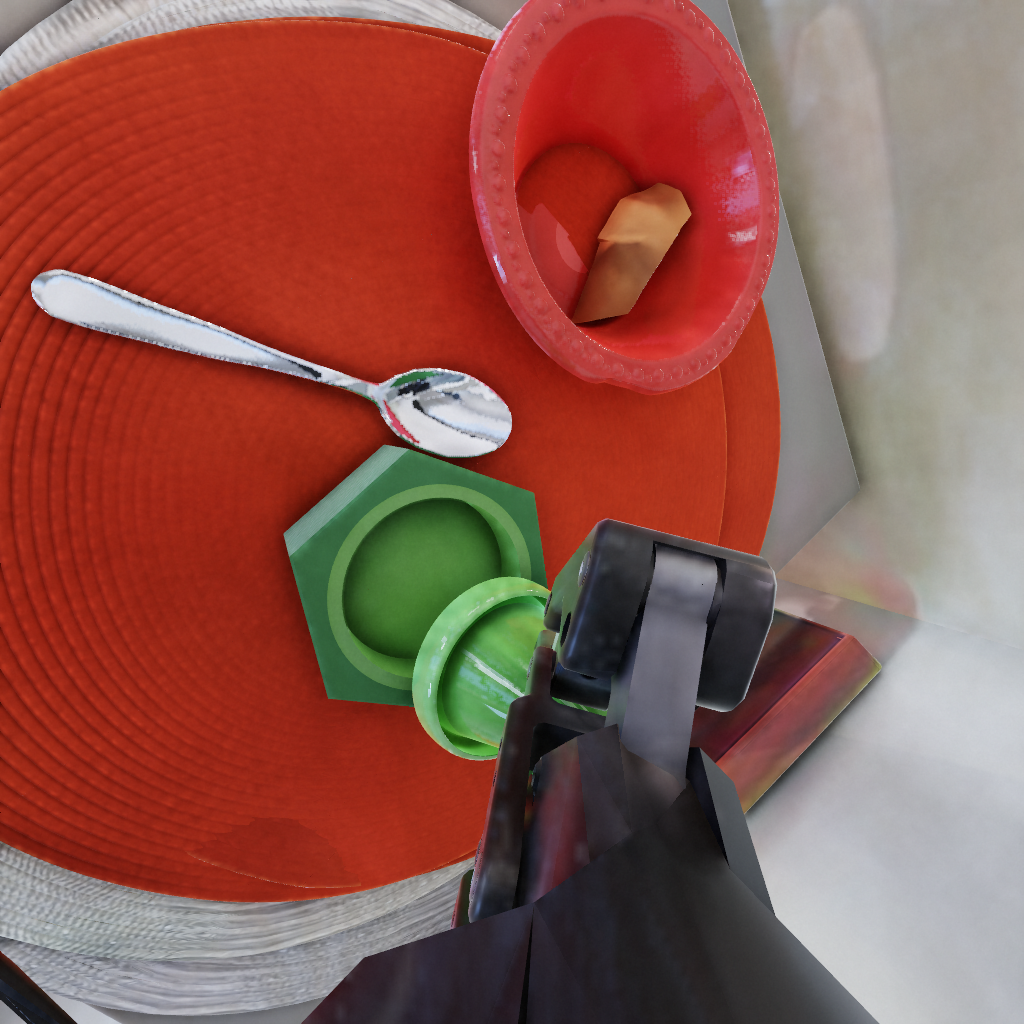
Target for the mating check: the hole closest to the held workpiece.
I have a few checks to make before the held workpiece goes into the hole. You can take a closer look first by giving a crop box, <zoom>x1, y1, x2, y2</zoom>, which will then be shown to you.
<zoom>260, 420, 760, 920</zoom>
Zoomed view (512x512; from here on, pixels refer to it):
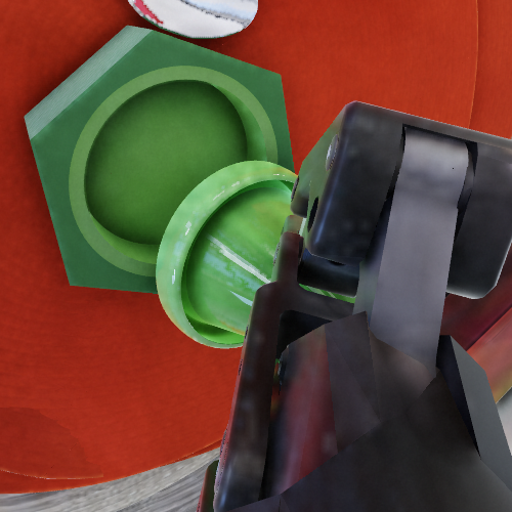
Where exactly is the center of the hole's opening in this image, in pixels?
[182, 173]
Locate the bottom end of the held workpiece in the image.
[238, 247]
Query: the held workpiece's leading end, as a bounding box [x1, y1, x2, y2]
[154, 159, 308, 334]
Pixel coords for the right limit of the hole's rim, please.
[266, 161]
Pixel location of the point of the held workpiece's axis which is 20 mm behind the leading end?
[269, 271]
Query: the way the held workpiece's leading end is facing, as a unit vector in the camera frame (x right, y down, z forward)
[-0.57, -0.18, 0.80]
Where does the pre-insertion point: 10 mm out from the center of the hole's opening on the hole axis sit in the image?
[191, 181]
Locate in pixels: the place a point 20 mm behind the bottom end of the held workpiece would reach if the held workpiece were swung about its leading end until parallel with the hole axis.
[262, 271]
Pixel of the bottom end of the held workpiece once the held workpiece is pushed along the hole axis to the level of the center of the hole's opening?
[227, 236]
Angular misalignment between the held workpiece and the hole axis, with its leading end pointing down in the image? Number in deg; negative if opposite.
-2.4
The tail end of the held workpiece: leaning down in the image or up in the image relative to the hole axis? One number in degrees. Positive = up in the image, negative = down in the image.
-2.4
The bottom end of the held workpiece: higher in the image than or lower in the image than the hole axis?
lower
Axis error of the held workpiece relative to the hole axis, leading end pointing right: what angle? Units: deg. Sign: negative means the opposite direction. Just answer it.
-8.6
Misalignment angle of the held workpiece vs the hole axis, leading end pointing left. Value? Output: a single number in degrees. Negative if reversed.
+8.6
